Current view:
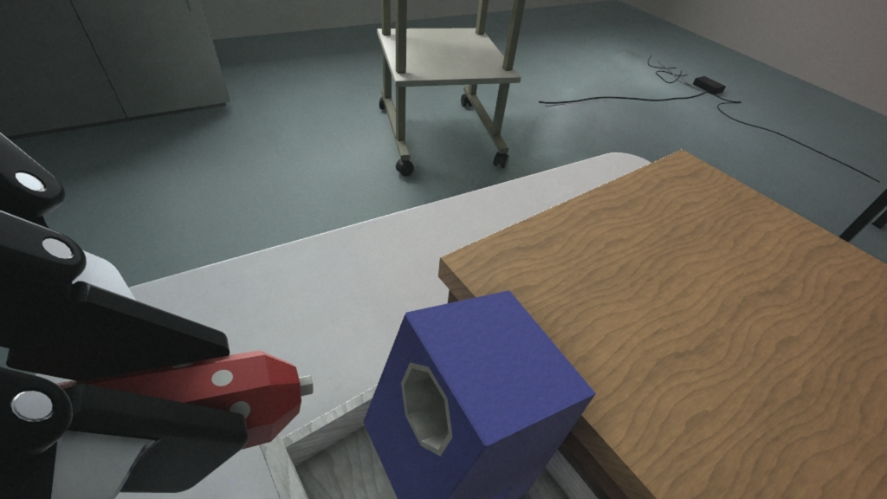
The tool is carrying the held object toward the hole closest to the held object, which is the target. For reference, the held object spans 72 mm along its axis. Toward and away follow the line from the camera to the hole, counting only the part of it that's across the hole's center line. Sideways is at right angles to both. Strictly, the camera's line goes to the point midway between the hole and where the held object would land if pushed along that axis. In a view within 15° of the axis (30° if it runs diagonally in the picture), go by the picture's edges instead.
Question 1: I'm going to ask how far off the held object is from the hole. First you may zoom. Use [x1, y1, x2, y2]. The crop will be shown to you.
[170, 169, 500, 499]
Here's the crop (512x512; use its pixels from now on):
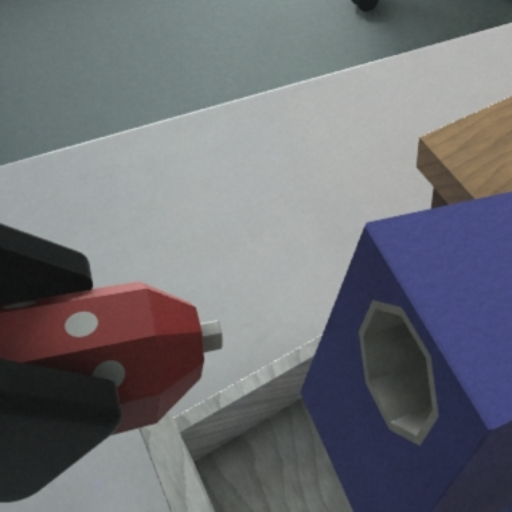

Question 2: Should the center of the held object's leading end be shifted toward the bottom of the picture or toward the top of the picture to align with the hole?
Down

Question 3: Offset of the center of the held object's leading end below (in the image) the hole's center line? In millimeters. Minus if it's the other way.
-16

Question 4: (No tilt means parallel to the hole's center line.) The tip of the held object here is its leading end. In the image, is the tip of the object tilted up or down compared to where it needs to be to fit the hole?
down

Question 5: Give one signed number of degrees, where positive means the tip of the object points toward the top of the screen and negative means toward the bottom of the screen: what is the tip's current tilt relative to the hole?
-4

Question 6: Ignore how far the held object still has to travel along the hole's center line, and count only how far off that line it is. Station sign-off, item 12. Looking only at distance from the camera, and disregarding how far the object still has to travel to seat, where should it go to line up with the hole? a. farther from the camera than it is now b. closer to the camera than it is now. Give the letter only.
b

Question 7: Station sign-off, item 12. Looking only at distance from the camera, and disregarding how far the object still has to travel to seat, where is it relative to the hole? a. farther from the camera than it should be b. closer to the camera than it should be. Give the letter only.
a

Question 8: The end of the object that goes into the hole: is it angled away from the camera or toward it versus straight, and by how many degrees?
Toward the camera, 4°
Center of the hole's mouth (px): (395, 370)
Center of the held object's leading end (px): (219, 334)
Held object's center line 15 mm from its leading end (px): (128, 353)
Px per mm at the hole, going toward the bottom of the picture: 5.4
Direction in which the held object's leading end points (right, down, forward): [0.86, -0.06, 0.51]
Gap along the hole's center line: 30 mm
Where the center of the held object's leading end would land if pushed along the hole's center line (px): (365, 293)
